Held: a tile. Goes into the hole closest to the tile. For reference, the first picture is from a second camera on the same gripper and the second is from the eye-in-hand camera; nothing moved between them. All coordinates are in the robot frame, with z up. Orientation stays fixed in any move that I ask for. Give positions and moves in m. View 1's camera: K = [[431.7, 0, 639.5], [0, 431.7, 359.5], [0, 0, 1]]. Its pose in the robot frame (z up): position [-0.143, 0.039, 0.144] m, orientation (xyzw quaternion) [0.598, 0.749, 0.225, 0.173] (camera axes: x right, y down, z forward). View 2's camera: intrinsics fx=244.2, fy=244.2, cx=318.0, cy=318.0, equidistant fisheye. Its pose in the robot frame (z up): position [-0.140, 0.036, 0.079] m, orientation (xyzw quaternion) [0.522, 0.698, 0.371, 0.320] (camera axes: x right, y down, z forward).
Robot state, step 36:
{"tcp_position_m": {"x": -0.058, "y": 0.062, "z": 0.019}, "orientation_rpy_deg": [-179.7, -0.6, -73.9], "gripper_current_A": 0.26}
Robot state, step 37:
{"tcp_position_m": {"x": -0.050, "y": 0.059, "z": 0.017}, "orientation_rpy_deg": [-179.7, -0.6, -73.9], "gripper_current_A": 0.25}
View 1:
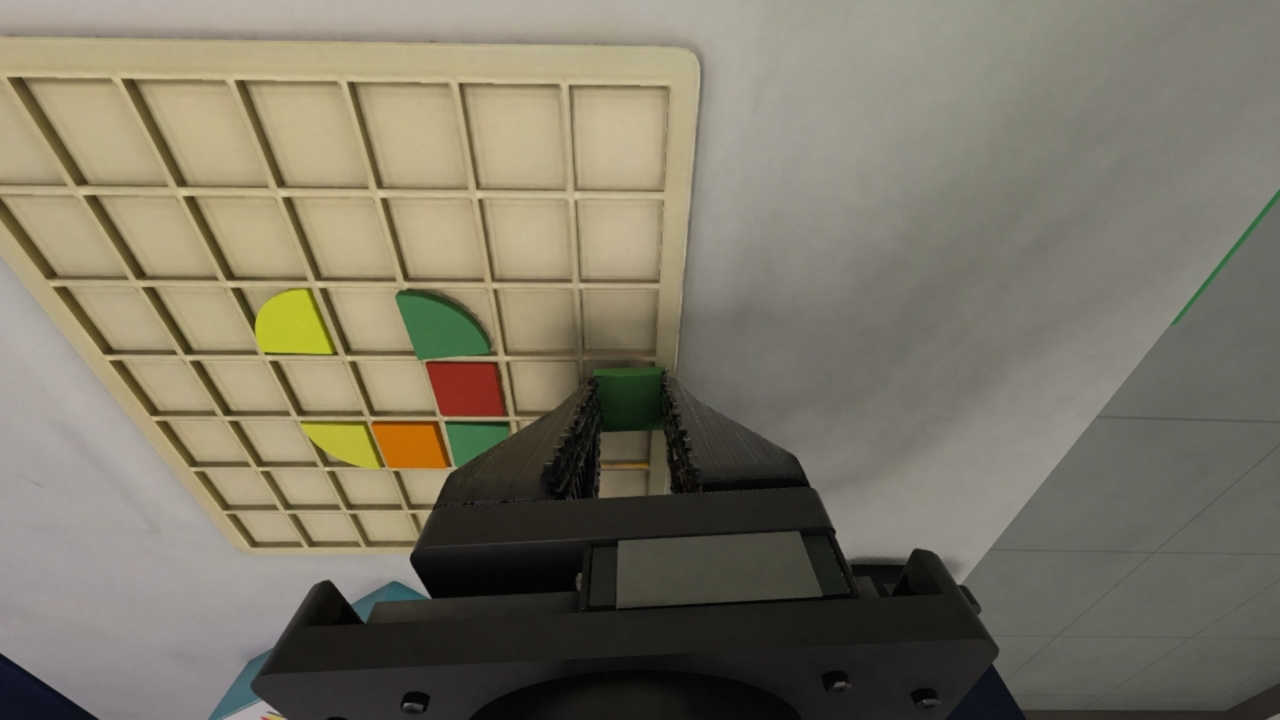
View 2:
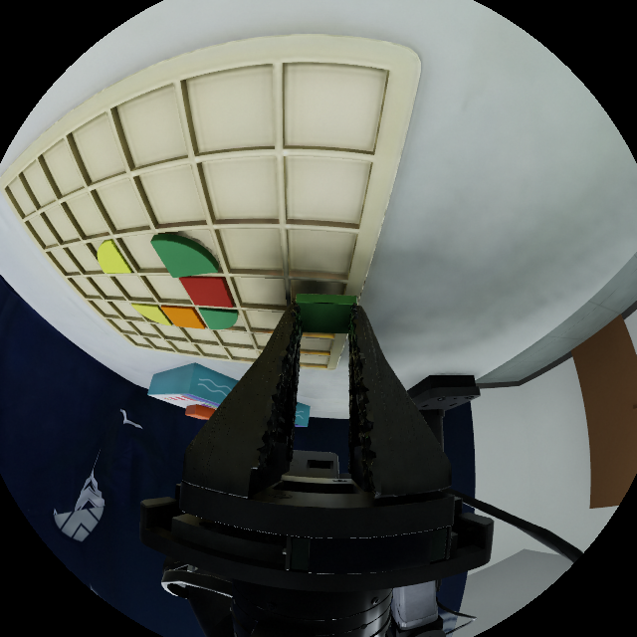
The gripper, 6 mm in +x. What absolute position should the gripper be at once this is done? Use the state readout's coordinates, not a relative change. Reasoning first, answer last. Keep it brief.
Now at {"x": -0.050, "y": 0.059, "z": 0.017}
Move by {"x": 0.006, "y": 0.000, "z": 0.000}
x: -0.050 + 0.006 = -0.044
y: 0.059 + 0.000 = 0.059
z: 0.017 + 0.000 = 0.017
Answer: {"x": -0.044, "y": 0.059, "z": 0.017}
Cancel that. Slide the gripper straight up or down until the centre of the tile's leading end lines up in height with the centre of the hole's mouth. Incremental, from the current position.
{"x": 0.000, "y": 0.000, "z": -0.011}
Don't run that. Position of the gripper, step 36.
{"x": -0.058, "y": 0.062, "z": 0.019}
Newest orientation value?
[-179.7, -0.6, -73.9]
